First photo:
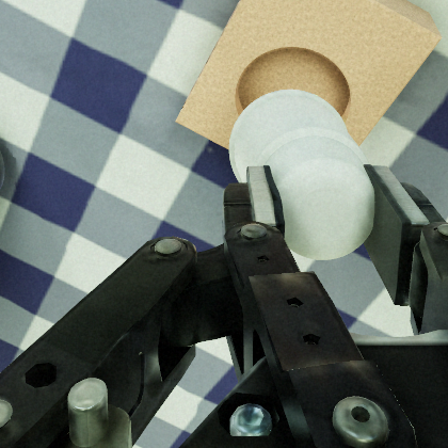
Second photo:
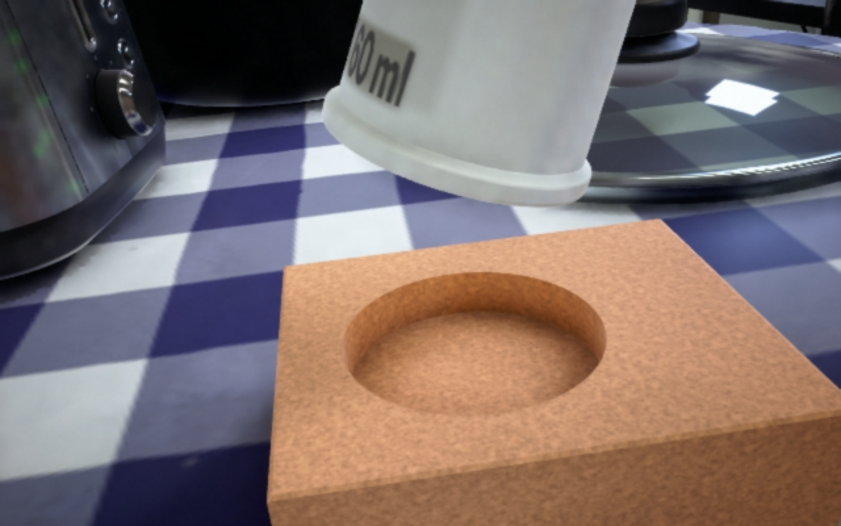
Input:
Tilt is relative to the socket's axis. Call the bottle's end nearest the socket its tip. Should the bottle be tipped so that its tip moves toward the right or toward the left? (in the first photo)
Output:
Its tip should move toward the right.
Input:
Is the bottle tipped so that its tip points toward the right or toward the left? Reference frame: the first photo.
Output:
Its tip points toward the left.
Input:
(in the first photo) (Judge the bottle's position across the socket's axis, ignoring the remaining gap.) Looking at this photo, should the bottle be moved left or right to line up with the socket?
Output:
It should be moved left.
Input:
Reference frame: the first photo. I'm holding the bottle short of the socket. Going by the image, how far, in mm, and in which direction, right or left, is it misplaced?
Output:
0.9 mm, right
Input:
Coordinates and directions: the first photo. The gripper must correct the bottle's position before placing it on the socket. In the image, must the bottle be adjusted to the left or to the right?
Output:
To the left
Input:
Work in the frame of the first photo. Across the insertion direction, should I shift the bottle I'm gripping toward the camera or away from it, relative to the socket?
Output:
I should shift it toward the camera.
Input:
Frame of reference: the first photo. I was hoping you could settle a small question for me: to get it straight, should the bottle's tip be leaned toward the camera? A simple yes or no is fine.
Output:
Yes
